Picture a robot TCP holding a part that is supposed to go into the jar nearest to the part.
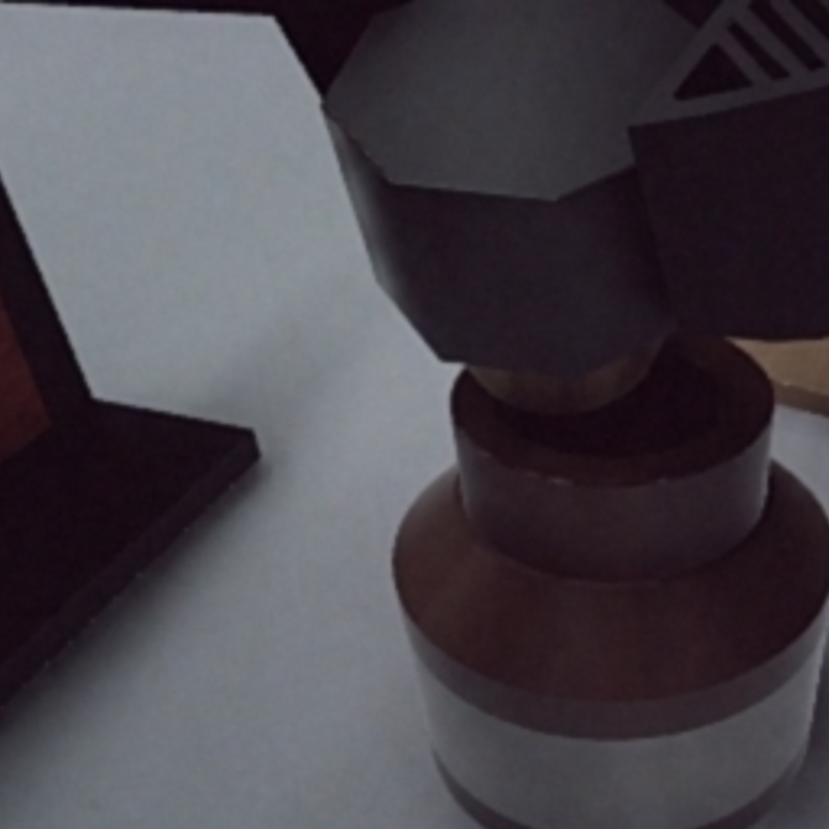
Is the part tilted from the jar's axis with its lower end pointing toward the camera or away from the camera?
Away
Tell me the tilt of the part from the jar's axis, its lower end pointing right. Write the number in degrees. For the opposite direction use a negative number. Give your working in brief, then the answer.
Lower end at (563, 346)
20 mm back along its center line: (539, 173)
If it were straight, that would be at (551, 143)
The difference has a component of 11.8 px left
At about 11.4 px/mm, that's 11.8 / 11.4 = 1.0 mm
Its tail end leans asin(1.0 / 20) = 3° that way, so its lower end points right
=> 3
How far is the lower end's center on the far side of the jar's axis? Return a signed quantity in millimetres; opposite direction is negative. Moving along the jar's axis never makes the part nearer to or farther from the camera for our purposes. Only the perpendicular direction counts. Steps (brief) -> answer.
Lower end at (563, 346), jar at (613, 389)
Gap along the axis ≈ 4.1 mm
Pushed straight in, it lands at (565, 381)
Its miss has a component of 9.0 px away from the camera
Scale that way ≈ 4.94 px/mm
Offset = 9.0 / 4.94 = 1.8 mm
=> 1.8
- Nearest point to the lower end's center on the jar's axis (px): (612, 353)
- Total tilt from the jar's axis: 15 deg
